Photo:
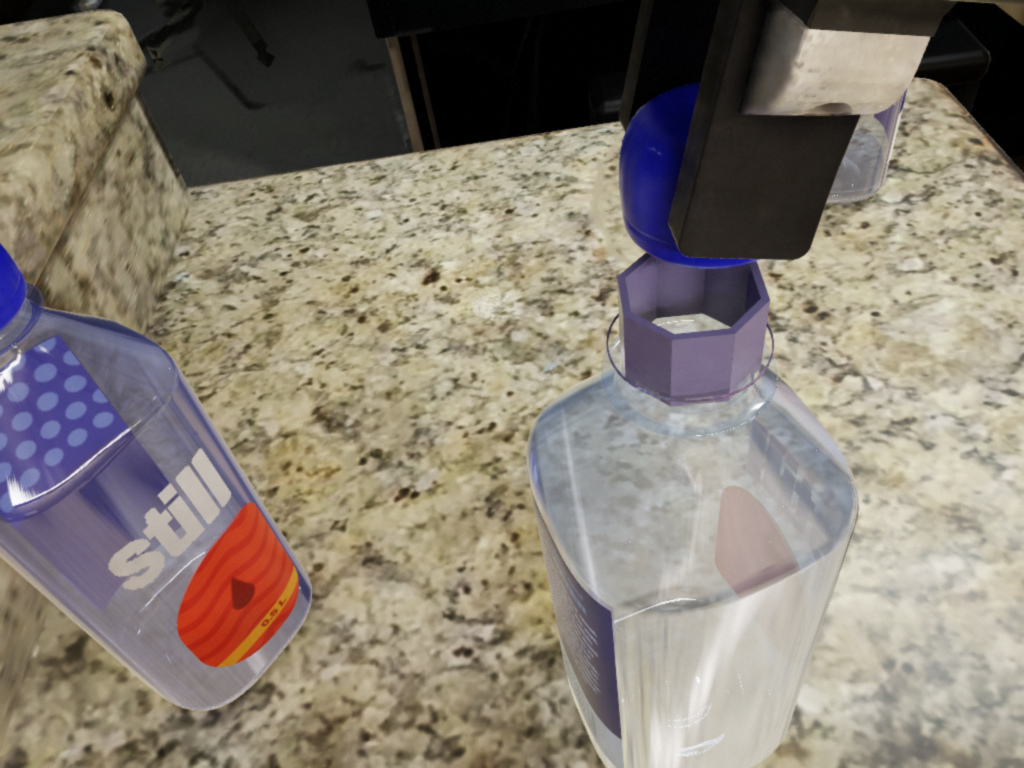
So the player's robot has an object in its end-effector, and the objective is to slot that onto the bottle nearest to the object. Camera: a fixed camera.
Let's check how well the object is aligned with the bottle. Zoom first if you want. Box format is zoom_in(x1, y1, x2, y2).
zoom_in(530, 90, 860, 420)
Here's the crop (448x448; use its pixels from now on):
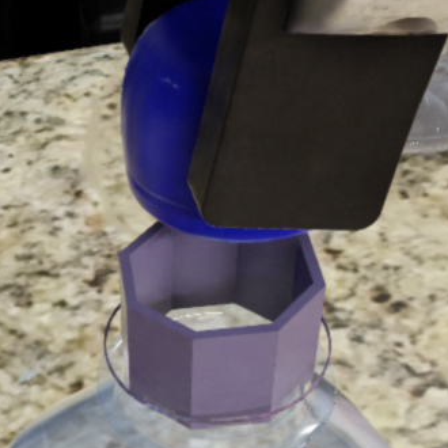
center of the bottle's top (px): [218, 268]
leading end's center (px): [246, 176]
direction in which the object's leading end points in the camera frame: [0.15, 0.71, 0.68]
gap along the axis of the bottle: 5 mm
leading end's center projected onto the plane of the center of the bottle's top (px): [244, 204]
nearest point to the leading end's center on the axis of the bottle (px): [219, 240]

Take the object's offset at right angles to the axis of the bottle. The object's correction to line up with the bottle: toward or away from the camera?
Toward

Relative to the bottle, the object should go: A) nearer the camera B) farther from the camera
A

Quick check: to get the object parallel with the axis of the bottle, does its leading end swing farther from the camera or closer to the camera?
farther

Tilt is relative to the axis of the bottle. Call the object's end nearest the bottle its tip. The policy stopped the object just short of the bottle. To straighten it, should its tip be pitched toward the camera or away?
Its tip should be pitched away from the camera.

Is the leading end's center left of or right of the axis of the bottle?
right

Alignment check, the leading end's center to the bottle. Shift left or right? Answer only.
left
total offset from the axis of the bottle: 14 mm
